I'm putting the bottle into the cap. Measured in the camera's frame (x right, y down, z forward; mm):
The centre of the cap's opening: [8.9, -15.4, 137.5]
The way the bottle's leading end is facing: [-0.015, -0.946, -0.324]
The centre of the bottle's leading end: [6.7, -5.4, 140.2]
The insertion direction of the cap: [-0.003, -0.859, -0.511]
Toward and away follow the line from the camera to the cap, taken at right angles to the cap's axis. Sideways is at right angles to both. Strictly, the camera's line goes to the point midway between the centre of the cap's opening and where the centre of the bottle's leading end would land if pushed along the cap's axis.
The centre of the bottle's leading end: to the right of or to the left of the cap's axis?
Left

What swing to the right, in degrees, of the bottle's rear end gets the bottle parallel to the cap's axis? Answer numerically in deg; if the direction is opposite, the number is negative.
-1.4

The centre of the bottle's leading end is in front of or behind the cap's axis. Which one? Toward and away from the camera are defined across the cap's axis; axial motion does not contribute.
In front

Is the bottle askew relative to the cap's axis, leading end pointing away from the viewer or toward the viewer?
Away
